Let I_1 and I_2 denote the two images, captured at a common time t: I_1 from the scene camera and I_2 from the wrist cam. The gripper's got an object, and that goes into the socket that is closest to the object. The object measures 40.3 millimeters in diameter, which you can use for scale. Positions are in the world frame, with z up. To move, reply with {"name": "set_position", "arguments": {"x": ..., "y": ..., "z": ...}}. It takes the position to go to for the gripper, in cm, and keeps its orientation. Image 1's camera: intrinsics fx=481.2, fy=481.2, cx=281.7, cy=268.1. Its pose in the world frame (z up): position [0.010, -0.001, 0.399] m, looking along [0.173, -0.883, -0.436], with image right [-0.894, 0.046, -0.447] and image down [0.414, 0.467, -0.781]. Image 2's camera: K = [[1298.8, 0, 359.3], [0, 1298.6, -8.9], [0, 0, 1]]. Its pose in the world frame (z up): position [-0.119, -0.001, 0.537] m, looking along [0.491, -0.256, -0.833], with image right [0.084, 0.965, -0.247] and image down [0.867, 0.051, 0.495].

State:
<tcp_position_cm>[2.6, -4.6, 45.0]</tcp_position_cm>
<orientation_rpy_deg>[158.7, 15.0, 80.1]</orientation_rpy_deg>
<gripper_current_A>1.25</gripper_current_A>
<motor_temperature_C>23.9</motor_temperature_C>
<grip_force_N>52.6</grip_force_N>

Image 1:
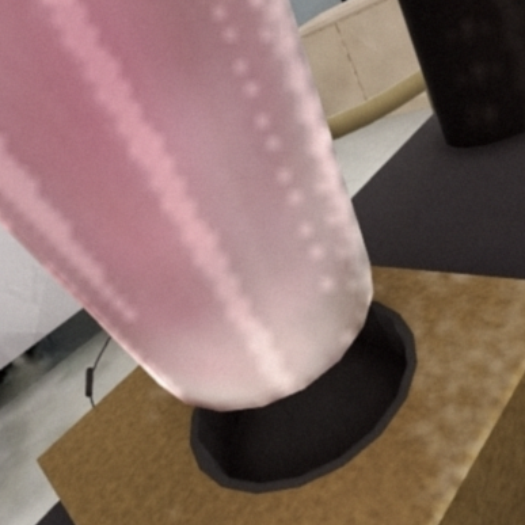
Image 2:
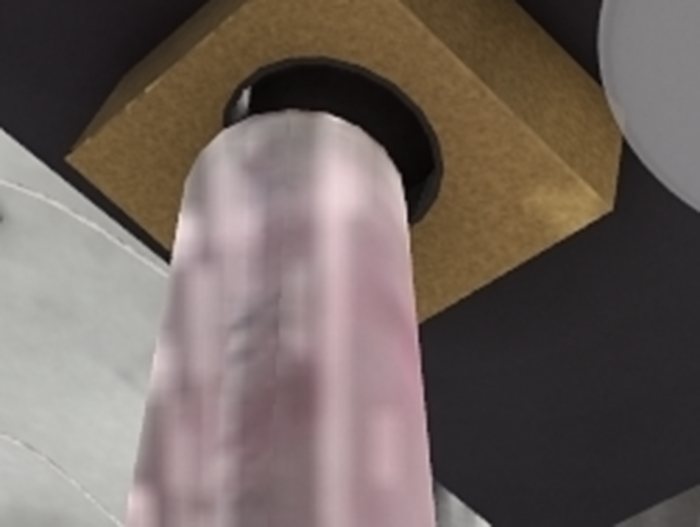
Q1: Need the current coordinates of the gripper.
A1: [2.6, -4.6, 45.0]

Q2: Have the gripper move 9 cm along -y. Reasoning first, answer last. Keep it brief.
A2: Now at [2.6, -4.6, 45.0]
Move by [0.0, -9.0, 0.0]
x: 2.6 + 0.0 = 2.6
y: -4.6 - 9.0 = -13.6
z: 45.0 + 0.0 = 45.0
Answer: {"name": "set_position", "arguments": {"x": 2.6, "y": -13.6, "z": 45.0}}
